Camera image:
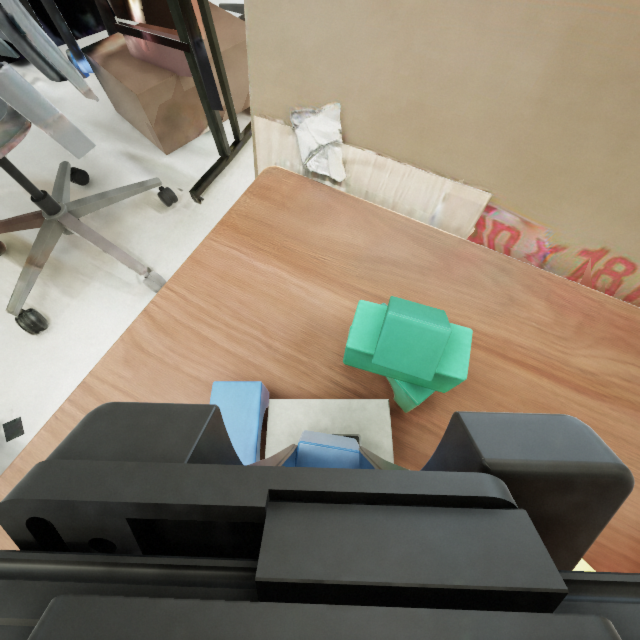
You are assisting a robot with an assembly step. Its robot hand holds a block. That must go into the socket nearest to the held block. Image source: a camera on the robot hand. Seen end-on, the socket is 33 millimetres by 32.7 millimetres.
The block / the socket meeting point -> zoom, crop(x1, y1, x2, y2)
crop(270, 390, 400, 520)
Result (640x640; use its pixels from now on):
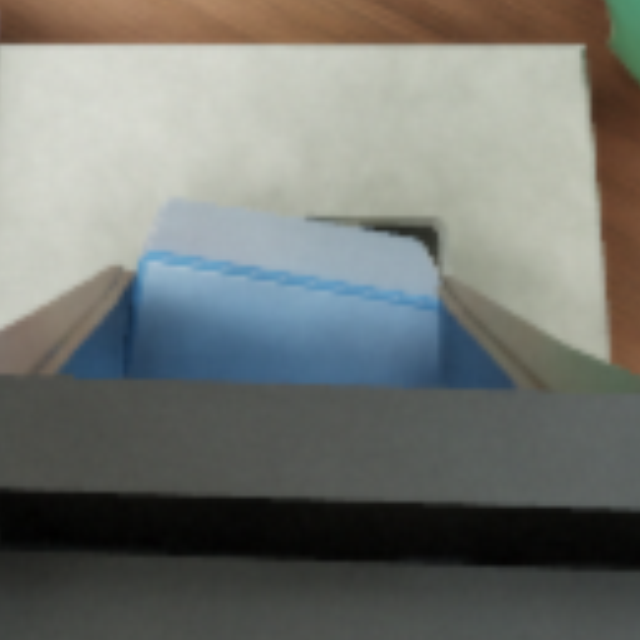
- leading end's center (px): x=273, y=355
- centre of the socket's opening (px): x=301, y=376
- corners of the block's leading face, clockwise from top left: x=161, y=193, x=428, y=238, x=389, y=522, x=115, y=473
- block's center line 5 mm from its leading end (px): x=273, y=368
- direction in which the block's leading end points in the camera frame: [0.02, 0.16, 0.99]
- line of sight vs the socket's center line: 1°
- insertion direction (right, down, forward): [0.01, 0.42, 0.91]

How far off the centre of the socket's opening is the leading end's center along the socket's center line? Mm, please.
Unclear when looking along the axis: probably 0 to 16 mm. A look from the side would settle it.
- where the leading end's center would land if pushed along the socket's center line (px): x=273, y=355

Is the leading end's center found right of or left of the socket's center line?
left

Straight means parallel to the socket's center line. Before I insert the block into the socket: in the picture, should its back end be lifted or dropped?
Lifted

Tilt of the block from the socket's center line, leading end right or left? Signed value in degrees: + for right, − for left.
0

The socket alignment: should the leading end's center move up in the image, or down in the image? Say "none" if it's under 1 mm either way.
down

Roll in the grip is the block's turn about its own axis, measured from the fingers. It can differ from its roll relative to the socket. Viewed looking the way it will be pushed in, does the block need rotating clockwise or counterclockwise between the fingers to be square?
counterclockwise

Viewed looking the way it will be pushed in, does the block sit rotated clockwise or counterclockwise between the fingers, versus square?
clockwise

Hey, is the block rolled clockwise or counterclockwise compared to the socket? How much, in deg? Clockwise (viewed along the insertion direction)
9° clockwise

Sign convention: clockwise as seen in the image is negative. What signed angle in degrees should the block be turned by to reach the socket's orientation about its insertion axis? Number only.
9
